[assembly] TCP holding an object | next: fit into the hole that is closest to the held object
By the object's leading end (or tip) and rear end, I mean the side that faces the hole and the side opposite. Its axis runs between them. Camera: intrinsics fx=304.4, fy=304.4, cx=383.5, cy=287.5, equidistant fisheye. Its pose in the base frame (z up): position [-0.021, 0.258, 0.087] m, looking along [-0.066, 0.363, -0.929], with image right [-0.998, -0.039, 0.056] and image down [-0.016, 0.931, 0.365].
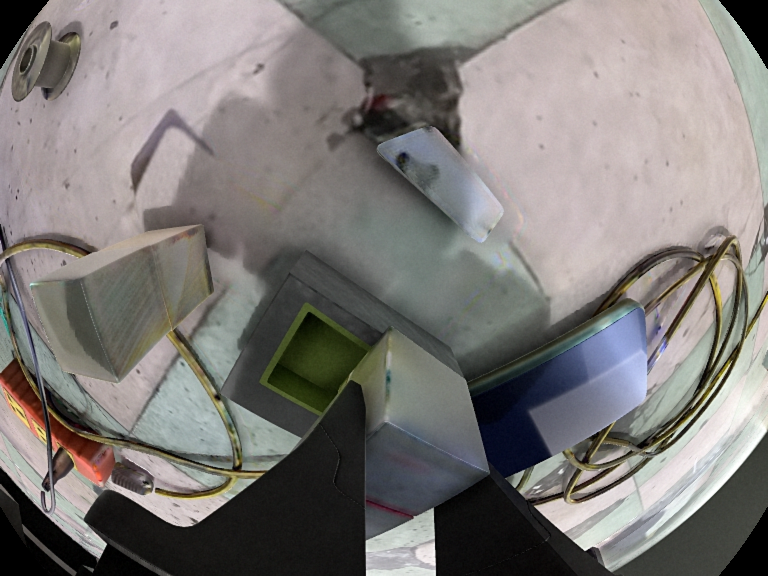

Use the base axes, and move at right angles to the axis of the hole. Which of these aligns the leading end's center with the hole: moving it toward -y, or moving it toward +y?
+y
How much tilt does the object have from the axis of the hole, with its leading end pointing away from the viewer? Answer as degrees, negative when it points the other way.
-1
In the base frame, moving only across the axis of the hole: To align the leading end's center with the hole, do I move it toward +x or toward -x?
+x
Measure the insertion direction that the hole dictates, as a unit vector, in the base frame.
[0.00, 0.00, -1.00]
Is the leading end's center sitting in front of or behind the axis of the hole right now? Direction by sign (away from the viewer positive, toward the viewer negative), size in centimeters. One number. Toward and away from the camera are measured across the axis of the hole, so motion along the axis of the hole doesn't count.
-0.23
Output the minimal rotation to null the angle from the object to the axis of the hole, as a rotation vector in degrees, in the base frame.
[1, -6, 0]
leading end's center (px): x=402, y=383
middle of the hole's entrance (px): x=330, y=376
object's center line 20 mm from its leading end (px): x=403, y=422
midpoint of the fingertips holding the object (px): x=406, y=417
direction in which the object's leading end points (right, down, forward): [0.04, -0.38, 0.92]
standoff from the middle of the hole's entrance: 0.74 cm
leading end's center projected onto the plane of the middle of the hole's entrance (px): x=400, y=371
